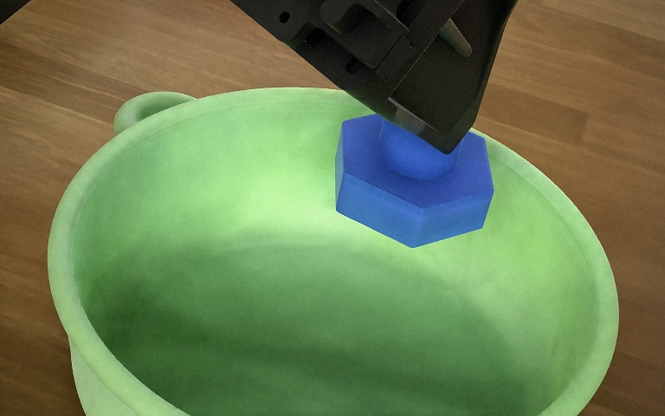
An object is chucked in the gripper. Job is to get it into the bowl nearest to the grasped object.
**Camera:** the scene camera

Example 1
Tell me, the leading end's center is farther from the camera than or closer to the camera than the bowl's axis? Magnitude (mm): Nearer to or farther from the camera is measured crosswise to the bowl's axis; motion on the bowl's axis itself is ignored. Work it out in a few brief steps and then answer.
Leading end at [407, 193], bowl at [337, 245]
Gap along the axis ≈ 0.7 mm
Pushed straight in, it lands at [406, 195]
Its miss has a component of 63.7 px farther from the camera
Scale that way ≈ 2.24 px/mm
Offset = 63.7 / 2.24 = 28.4 mm
Answer: 28.4 mm farther

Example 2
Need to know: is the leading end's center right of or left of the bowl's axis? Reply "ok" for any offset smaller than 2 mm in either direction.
Right

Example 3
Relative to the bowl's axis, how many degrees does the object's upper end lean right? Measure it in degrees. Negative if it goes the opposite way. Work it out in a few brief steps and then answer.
Leading end at [407, 193]
10 mm back along its center line: [414, 166]
If it were straight, that would be at [413, 166]
The difference has a component of 0.5 px right
At about 3.5 px/mm, that's 0.5 / 3.5 = 0.1 mm
Its upper end leans asin(0.1 / 10) = 1° that way, so its leading end points left
Answer: 1

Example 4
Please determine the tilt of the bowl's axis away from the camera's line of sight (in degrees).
49

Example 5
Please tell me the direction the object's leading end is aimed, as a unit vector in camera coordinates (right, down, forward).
[-0.15, 0.76, 0.63]

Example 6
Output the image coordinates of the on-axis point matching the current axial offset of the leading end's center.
[338, 244]

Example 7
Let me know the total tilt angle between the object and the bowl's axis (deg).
1
